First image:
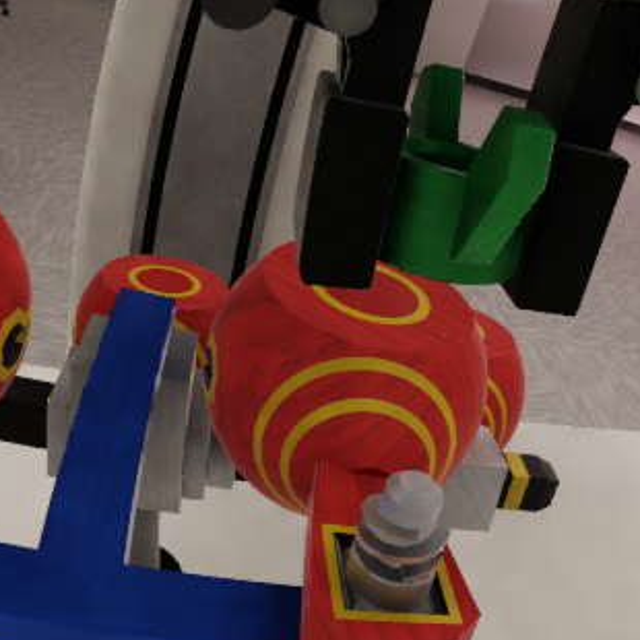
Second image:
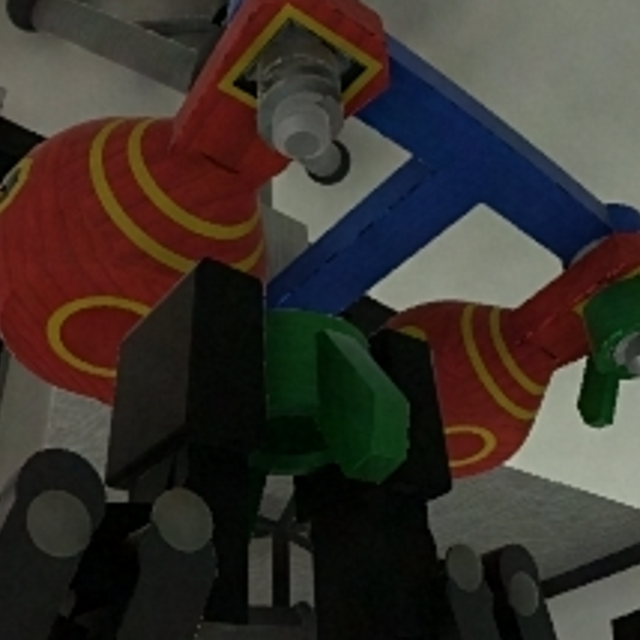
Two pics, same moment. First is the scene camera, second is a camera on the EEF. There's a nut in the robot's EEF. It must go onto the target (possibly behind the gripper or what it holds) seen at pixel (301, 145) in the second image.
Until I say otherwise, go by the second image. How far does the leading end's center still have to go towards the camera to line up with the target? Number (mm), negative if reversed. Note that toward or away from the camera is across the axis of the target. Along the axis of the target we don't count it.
7.5

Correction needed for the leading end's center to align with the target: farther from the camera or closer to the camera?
closer

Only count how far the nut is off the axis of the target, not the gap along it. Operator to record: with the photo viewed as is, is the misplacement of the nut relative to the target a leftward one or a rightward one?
Leftward

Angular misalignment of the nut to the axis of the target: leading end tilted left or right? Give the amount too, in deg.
0°

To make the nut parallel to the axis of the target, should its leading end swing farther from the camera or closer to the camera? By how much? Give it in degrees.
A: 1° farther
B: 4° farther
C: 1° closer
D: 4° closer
B

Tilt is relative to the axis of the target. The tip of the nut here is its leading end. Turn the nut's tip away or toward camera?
away
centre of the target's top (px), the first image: [417, 480]
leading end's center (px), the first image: [436, 254]
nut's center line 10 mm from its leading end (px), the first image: [459, 166]
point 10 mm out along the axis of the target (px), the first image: [437, 408]
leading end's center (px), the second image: [285, 351]
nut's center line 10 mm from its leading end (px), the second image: [288, 436]
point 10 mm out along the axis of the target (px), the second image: [304, 204]
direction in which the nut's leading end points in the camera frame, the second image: [-0.01, -0.87, 0.50]
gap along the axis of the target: 24.5 mm
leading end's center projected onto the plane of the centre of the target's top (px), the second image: [282, 190]
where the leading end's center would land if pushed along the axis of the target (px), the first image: [385, 440]

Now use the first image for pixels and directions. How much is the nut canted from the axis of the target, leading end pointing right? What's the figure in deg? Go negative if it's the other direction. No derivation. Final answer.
4
